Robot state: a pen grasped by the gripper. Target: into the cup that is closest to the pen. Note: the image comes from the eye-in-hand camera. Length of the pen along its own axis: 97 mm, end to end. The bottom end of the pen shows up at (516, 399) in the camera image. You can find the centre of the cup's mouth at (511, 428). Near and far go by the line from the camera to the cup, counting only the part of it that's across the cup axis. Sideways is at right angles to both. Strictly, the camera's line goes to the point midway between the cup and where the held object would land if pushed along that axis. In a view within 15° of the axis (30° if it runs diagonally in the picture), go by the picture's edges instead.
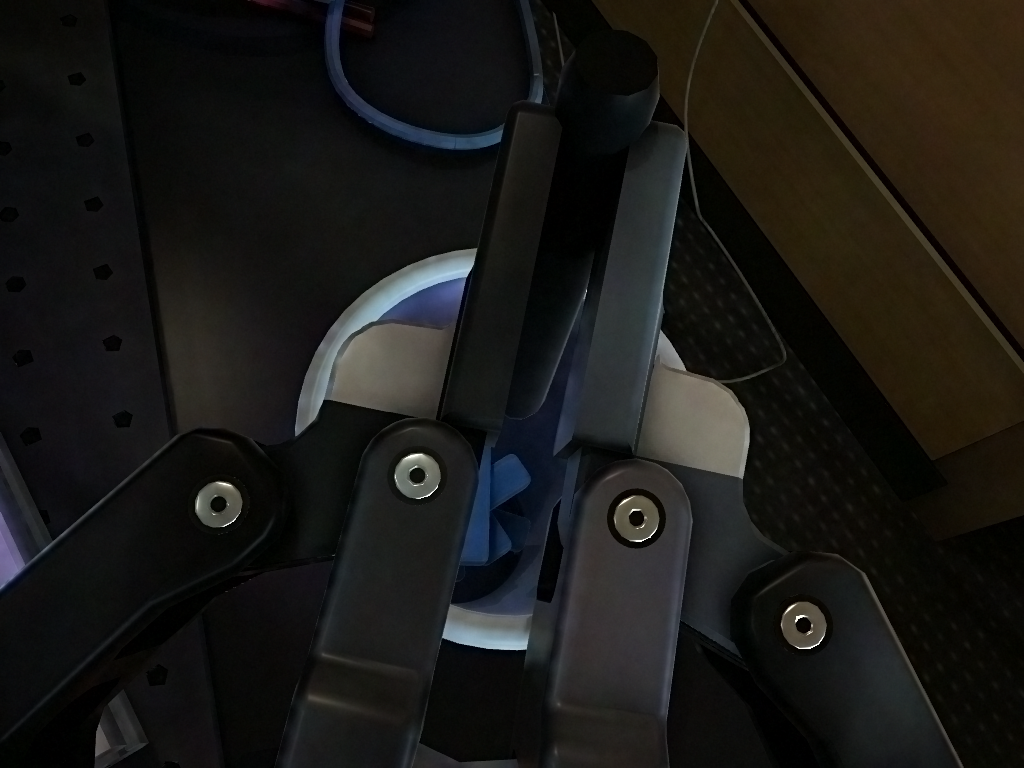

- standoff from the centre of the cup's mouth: 6.8 mm
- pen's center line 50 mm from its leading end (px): (551, 282)
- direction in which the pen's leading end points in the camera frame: [-0.10, 0.38, 0.92]

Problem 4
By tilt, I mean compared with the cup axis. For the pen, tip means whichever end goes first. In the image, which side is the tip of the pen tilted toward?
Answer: Right
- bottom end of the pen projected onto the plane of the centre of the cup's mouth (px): (510, 410)

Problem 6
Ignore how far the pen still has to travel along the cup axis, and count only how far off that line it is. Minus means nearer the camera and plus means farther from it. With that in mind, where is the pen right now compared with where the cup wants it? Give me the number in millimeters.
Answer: +3.4 mm

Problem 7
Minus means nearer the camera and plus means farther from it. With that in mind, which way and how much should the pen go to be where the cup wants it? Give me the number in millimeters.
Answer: -3.4 mm
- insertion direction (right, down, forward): [-0.18, 0.35, 0.92]
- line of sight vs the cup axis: 21.0°
